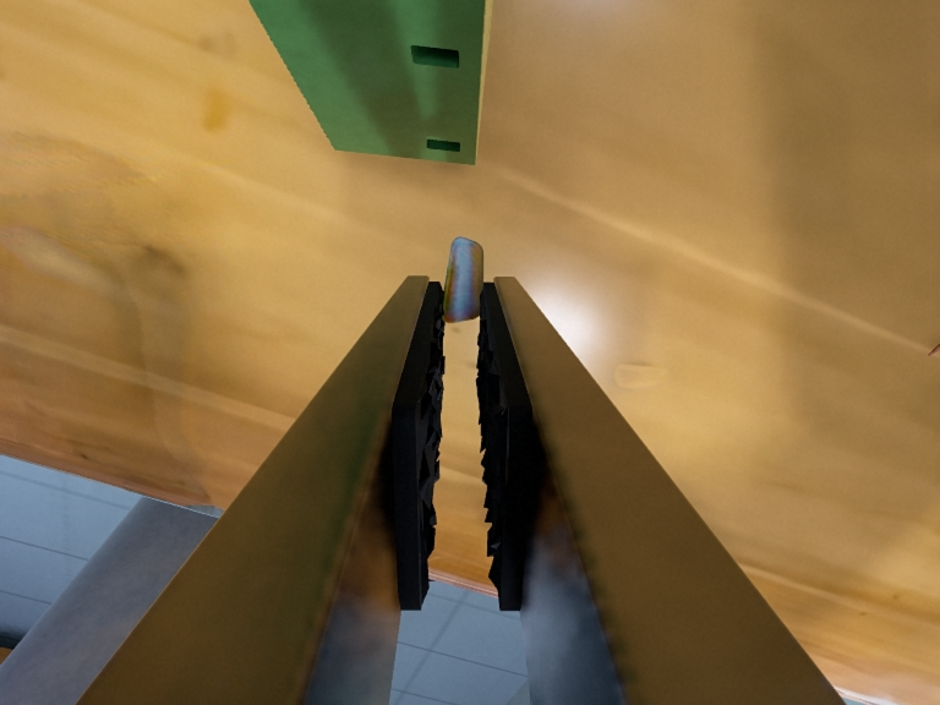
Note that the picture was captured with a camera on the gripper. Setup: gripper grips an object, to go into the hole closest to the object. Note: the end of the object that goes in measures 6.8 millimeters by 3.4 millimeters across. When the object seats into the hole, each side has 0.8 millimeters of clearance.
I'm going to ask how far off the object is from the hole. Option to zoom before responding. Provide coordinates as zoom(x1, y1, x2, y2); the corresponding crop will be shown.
zoom(310, 0, 780, 470)
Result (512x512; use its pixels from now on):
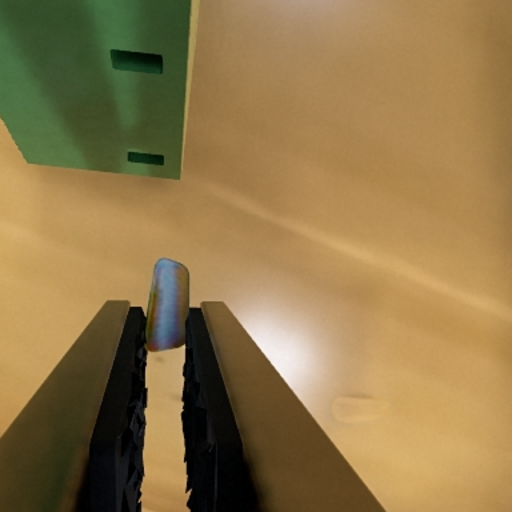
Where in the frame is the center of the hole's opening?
(137, 62)
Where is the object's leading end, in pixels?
(172, 259)
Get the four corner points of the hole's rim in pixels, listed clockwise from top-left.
(109, 48), (162, 54), (163, 74), (112, 69)
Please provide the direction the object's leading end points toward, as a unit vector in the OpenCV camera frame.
[0.11, -0.99, -0.08]
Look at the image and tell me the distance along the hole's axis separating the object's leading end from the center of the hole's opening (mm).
31
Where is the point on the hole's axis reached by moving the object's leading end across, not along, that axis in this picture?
(116, 252)
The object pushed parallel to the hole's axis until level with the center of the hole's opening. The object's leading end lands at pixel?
(191, 70)
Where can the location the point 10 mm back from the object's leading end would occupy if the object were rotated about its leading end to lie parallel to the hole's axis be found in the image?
(165, 320)
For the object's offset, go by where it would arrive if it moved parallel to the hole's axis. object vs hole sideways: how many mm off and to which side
9 mm, right
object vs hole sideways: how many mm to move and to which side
9 mm, left
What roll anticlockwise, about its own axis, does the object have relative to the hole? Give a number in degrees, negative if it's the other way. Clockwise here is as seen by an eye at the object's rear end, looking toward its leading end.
-8
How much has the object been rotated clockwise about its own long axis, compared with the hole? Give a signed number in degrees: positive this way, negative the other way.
8
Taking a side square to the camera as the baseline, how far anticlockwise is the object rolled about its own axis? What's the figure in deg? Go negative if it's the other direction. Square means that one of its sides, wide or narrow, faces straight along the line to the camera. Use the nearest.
-7
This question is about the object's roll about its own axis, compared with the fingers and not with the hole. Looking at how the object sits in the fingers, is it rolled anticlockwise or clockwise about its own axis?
clockwise
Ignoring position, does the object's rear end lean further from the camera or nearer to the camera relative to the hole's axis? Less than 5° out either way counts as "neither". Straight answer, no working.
further
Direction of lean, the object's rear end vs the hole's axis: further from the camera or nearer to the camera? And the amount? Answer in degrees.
7° further
